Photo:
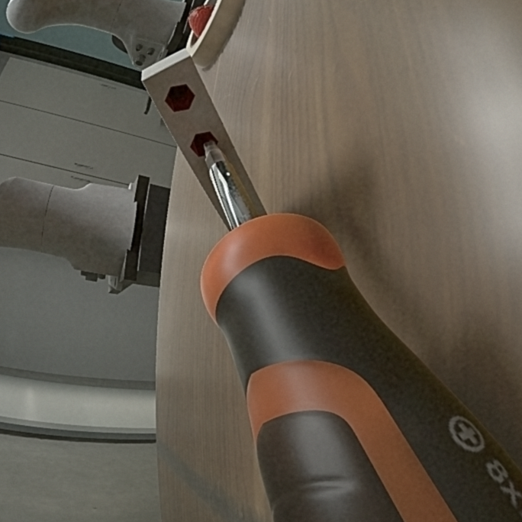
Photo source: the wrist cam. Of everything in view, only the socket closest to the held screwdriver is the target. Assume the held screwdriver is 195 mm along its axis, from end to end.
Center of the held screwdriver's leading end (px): (208,143)
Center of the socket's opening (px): (204,144)
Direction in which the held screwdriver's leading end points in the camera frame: [-0.39, -0.56, 0.74]
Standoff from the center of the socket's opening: 1.7 mm
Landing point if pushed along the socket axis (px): (207,141)

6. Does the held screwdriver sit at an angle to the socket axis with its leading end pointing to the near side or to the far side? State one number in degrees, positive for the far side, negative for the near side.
-1

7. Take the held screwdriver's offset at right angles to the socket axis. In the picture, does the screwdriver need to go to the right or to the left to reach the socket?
It needs to go to the left.

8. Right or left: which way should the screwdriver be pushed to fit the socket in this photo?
It should be pushed to the left.

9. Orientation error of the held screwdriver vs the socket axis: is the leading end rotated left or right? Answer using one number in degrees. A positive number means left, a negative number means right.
0
